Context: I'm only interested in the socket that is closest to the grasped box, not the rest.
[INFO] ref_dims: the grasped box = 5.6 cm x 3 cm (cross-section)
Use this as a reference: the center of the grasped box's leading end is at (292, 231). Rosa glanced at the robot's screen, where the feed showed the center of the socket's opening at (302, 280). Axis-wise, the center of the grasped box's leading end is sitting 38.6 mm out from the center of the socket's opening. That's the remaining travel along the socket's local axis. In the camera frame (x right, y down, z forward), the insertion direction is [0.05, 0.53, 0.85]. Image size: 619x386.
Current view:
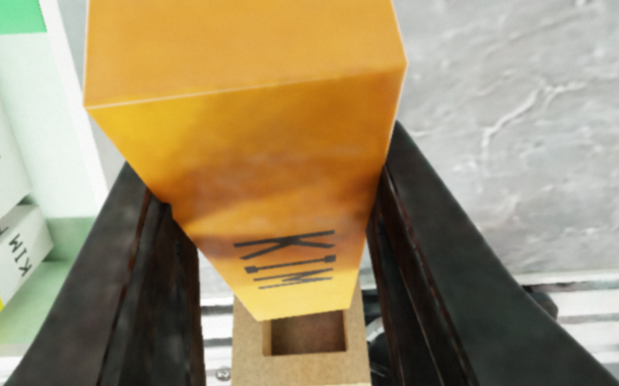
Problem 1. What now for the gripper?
Tilt the grasped box's rear end 9.6° away from the camera, pivoting on its leading end. Turn it 4.5° clockwise, as seen from its rear end. Shift the grasped box 2 mm toward the camera. Then push it straight in.
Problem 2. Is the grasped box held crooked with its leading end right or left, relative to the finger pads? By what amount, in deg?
Right, 0.4°
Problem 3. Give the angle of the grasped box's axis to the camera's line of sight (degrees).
19.4°
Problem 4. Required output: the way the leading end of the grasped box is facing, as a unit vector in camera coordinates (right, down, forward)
[0.03, 0.38, 0.92]
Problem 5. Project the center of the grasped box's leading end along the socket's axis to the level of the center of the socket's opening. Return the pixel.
(300, 277)
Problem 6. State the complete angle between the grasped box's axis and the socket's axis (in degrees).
9.6°
